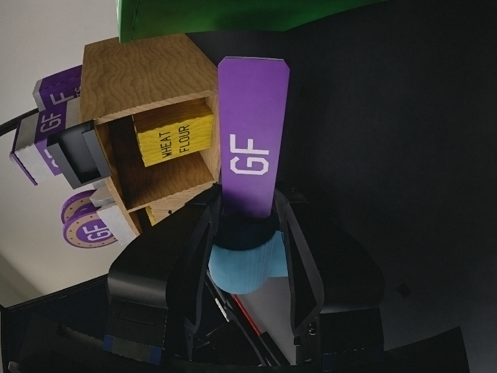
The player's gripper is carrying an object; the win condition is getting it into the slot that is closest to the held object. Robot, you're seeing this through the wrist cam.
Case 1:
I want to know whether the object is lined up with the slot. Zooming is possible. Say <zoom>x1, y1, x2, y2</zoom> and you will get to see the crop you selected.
<zoom>140, 20, 410, 290</zoom>
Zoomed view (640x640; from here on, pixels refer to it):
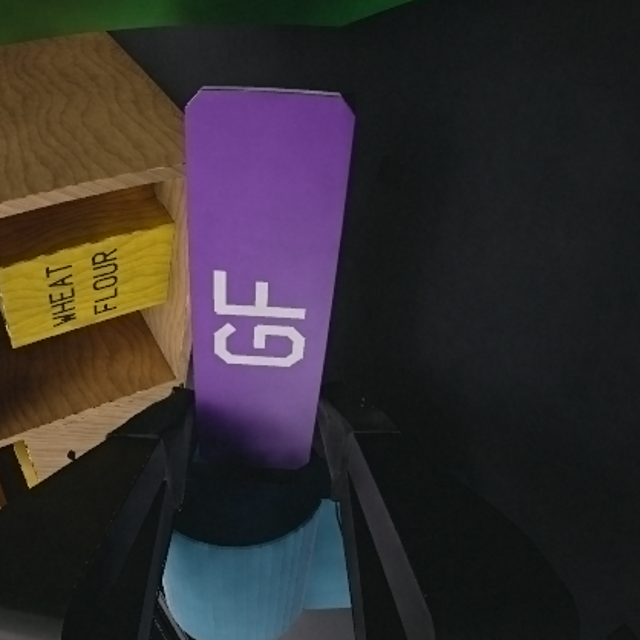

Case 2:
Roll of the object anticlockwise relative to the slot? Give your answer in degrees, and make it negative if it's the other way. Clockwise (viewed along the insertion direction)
0

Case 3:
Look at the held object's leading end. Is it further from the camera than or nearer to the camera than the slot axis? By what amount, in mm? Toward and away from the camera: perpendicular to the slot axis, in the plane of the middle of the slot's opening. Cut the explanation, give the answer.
Further, 2.5 mm

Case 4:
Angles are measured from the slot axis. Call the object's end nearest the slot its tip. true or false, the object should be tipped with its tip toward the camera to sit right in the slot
true

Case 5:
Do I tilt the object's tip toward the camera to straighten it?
Yes.

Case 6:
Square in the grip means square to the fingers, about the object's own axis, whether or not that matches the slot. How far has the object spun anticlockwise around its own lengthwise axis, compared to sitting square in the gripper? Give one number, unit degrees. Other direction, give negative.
-1

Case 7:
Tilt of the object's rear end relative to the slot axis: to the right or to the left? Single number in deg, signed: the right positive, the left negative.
1

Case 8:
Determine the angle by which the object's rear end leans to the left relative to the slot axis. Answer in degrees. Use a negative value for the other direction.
-1

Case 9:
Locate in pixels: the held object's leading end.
(253, 462)

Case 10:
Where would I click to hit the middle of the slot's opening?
(234, 473)

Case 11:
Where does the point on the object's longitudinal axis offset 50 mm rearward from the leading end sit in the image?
(262, 278)

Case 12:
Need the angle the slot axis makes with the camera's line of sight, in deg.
42°

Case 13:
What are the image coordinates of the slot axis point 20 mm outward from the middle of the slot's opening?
(234, 409)

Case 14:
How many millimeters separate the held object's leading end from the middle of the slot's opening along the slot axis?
1.2 mm

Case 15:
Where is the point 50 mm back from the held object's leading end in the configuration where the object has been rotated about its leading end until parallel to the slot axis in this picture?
(259, 271)

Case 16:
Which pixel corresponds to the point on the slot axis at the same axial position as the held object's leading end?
(234, 469)

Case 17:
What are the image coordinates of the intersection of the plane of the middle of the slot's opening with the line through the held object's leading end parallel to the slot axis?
(253, 465)
